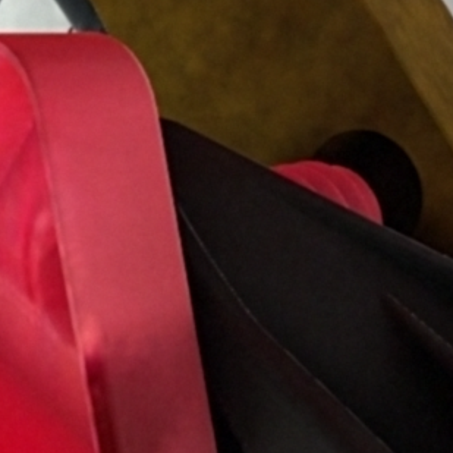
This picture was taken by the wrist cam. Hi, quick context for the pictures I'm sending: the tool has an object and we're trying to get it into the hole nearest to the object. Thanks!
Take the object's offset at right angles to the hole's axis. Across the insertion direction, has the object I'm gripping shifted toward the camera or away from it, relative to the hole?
It has shifted away from the camera.

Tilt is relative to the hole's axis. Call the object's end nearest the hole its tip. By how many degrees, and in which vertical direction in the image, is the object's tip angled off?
4° down

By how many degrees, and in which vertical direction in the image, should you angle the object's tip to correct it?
4° up

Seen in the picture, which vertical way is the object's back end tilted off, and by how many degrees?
Up, 4°

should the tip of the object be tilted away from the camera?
yes

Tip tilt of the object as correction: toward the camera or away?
As correction, the tip should be tilted 10° away from the camera.

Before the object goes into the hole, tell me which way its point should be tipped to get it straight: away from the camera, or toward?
Away

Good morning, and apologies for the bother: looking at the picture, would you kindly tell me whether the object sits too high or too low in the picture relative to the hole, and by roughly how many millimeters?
Too low, by 2 mm

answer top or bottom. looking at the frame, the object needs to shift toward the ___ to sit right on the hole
top
